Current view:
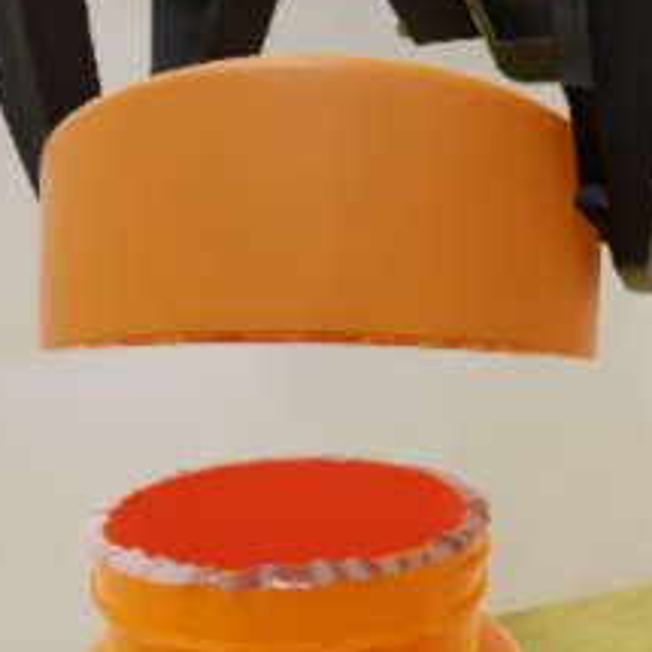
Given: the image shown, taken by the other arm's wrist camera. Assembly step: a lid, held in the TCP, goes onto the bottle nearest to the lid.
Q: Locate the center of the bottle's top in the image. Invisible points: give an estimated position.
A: (287, 498)
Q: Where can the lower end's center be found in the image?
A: (317, 342)
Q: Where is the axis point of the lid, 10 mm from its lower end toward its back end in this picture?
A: (319, 237)
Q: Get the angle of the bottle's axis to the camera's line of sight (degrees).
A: 74
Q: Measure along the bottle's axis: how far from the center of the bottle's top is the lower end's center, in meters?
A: 0.0153 m
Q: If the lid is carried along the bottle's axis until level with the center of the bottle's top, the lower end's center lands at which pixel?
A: (323, 497)
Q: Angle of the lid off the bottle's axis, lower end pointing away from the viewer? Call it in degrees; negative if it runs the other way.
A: -4
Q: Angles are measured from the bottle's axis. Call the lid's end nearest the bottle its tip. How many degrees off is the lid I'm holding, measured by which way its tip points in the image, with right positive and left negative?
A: -3°
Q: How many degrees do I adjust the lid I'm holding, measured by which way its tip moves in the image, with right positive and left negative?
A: 3°
